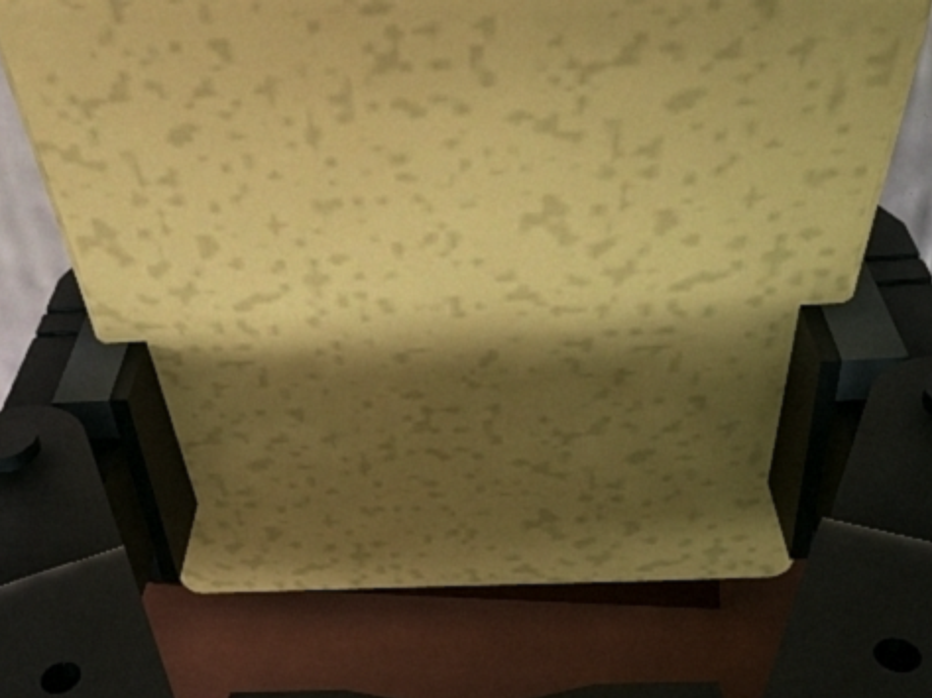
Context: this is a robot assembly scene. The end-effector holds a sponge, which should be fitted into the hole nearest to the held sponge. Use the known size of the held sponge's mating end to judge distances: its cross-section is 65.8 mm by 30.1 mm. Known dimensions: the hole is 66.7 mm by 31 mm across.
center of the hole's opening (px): (442, 503)
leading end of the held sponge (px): (475, 487)
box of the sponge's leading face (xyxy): [183, 384, 788, 598]
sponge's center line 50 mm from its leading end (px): (449, 105)
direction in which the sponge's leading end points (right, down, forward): [0.12, 0.67, 0.73]
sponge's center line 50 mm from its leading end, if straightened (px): (443, 72)
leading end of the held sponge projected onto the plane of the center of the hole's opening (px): (477, 517)

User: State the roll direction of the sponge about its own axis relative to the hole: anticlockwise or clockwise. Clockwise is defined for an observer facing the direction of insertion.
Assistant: anticlockwise

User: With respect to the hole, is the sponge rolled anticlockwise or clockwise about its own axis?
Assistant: anticlockwise

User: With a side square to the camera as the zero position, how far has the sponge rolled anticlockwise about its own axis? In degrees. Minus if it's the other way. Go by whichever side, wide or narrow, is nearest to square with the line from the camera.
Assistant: -2.2

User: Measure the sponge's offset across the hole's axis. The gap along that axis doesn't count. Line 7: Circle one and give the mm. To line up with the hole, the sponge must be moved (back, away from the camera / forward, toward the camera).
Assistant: Back, away from the camera, 3 mm

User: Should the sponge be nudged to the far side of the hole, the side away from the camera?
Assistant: Yes

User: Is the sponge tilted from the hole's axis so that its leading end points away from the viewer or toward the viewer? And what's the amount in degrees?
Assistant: away, 7.2 degrees

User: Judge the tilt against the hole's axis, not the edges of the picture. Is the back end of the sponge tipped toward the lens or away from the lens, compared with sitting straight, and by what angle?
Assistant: Toward the lens, 7.2°
